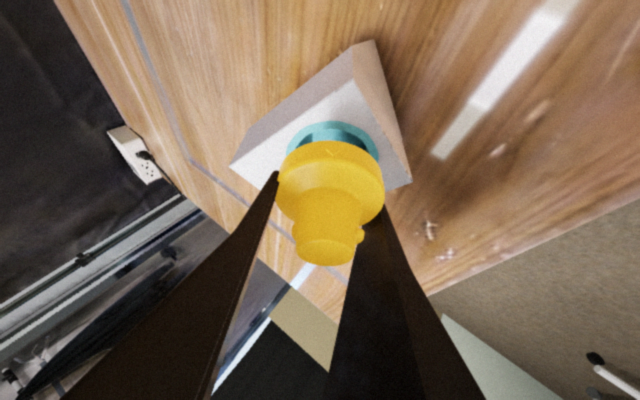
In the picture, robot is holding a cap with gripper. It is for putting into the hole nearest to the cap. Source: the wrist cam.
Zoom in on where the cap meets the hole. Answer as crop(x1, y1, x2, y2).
crop(160, 0, 510, 350)
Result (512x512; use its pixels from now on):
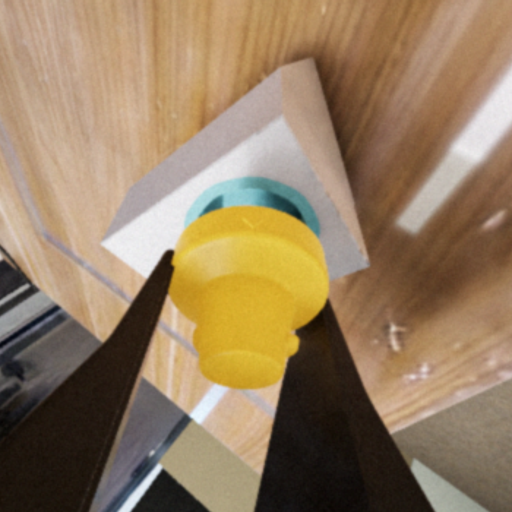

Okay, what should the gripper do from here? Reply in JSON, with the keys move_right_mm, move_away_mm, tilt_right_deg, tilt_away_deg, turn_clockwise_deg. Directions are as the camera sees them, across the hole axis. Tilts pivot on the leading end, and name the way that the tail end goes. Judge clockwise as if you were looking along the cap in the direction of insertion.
{"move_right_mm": 0.2, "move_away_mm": 17.0, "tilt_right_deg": 0, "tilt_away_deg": 0, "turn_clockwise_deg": 0}

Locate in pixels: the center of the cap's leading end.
(247, 268)

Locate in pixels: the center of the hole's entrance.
(250, 238)

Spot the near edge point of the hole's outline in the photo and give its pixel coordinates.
(254, 188)

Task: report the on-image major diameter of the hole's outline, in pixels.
112 px

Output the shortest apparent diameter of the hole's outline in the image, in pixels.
87 px

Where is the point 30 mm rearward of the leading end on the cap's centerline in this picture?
(241, 370)

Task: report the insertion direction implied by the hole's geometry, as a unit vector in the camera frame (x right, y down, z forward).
[0.08, -0.77, 0.64]

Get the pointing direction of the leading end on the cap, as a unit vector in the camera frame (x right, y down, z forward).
[0.08, -0.77, 0.64]

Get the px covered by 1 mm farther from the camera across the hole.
2.0

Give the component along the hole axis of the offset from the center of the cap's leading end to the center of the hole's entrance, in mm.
32.3 mm

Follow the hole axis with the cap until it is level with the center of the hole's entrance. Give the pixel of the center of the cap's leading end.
(252, 199)

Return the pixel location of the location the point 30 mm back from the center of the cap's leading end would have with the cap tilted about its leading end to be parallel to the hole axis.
(240, 370)
